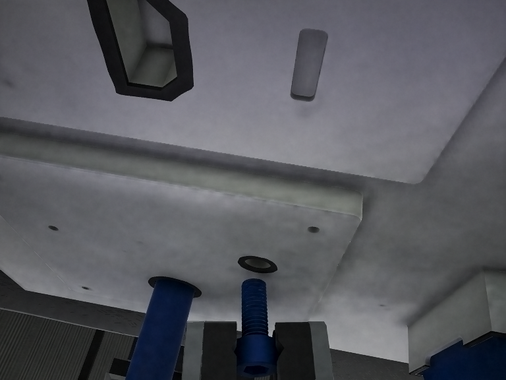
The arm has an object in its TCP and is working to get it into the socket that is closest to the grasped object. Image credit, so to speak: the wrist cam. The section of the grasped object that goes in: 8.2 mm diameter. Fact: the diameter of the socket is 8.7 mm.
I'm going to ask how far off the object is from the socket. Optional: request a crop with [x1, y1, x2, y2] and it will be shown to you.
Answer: [170, 230, 310, 370]
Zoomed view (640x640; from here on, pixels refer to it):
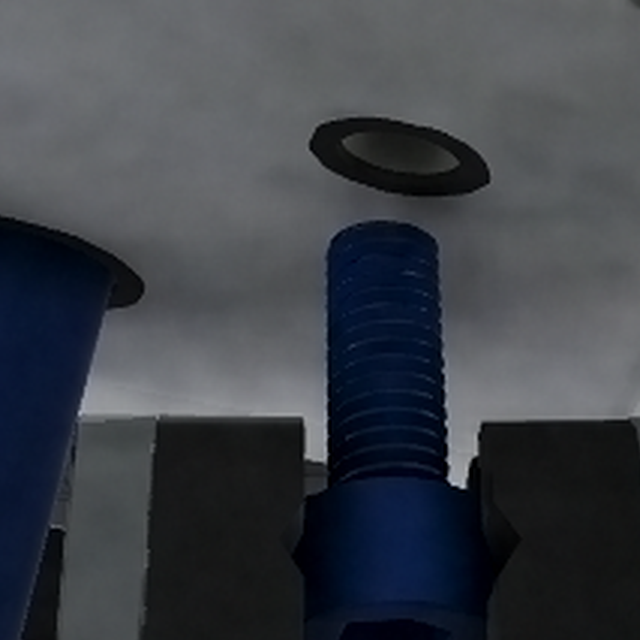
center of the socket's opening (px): (398, 159)
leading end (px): (382, 246)
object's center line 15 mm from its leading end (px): (387, 443)
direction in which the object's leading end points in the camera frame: [-0.02, -0.73, 0.68]
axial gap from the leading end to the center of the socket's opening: 3.6 mm
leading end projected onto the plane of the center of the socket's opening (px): (390, 200)
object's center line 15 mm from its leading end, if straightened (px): (344, 453)

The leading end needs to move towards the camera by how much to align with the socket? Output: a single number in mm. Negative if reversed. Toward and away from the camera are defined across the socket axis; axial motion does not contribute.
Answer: 7.7

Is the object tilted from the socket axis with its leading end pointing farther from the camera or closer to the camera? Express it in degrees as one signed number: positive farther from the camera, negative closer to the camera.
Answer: 10

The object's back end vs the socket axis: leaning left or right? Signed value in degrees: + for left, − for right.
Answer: -11
